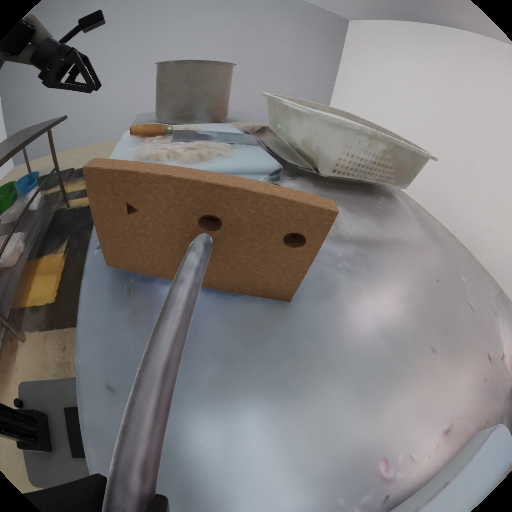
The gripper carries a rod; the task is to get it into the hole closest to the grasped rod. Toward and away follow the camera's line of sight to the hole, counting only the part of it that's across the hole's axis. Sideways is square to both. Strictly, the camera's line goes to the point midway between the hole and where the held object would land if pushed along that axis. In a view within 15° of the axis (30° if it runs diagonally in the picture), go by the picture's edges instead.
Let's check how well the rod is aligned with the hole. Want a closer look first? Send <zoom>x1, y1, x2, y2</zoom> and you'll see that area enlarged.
<zoom>160, 200, 260, 300</zoom>
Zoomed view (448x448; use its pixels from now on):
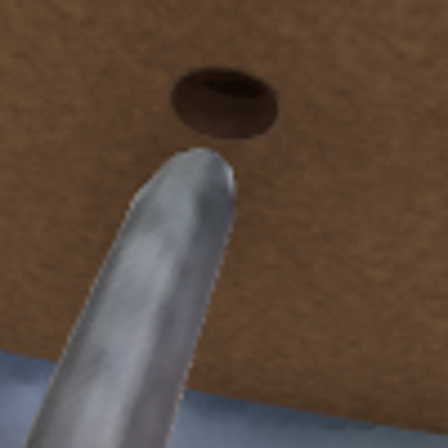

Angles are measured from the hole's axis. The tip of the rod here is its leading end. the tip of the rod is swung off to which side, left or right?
right

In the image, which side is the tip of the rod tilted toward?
Right

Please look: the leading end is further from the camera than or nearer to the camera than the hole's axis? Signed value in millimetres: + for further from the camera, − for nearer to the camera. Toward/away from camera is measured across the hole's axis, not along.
0.6

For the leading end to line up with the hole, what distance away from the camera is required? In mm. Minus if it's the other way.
-0.6

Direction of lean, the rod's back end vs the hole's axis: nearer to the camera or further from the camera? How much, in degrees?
Nearer, 6.7 deg

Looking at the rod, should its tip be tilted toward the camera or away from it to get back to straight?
toward
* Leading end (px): (204, 160)
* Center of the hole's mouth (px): (224, 105)
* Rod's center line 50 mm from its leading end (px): (117, 392)
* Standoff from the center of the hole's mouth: 13.6 mm
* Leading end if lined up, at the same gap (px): (206, 157)
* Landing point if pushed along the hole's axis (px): (222, 108)
